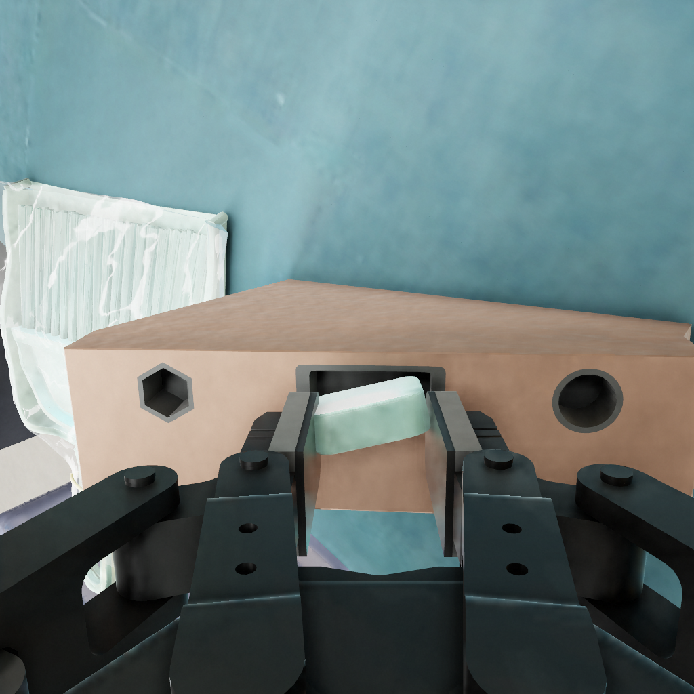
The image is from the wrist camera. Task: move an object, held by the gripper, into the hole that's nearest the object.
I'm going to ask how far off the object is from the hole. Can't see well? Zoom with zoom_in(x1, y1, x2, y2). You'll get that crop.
zoom_in(280, 300, 480, 500)
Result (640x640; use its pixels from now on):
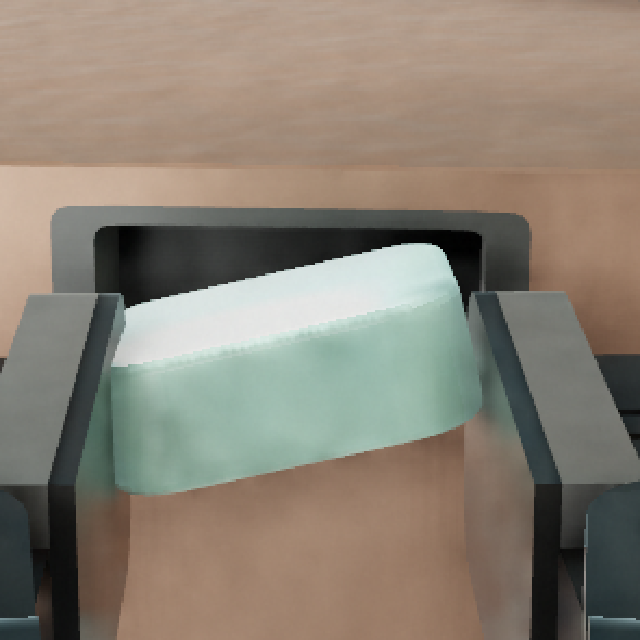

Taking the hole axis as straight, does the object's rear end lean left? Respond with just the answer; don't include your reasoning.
no

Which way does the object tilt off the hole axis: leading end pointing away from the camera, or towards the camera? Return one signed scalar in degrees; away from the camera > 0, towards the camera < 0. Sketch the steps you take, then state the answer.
Leading end at [283, 333]
20 mm back along its center line: [283, 390]
If it were straight, that would be at [264, 436]
The difference has a component of 46.6 px towards the camera
At about 13.39 px/mm, that's 46.6 / 13.39 = 3.5 mm
Its rear end leans asin(3.5 / 20) = 10° that way, so its leading end points away from the camera
Answer: +10

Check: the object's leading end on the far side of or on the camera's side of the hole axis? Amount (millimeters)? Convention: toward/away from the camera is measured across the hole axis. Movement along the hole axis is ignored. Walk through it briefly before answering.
Leading end at [283, 333], hole at [288, 310]
Gap along the axis ≈ 3.8 mm
Pushed straight in, it lands at [287, 316]
Its miss has a component of 6.5 px away from the camera
Scale that way ≈ 11.76 px/mm
Offset = 6.5 / 11.76 = 0.6 mm
Answer: far side, 0.6 mm

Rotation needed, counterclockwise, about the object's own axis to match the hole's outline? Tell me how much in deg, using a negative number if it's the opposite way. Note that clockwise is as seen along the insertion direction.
-13

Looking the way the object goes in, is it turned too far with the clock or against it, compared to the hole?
Against it
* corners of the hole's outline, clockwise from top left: [93, 224], [485, 230], [482, 395], [98, 386]
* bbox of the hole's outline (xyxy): [93, 224, 485, 395]
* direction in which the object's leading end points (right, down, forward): [0.03, -0.11, 0.99]
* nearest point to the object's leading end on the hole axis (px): [285, 327]
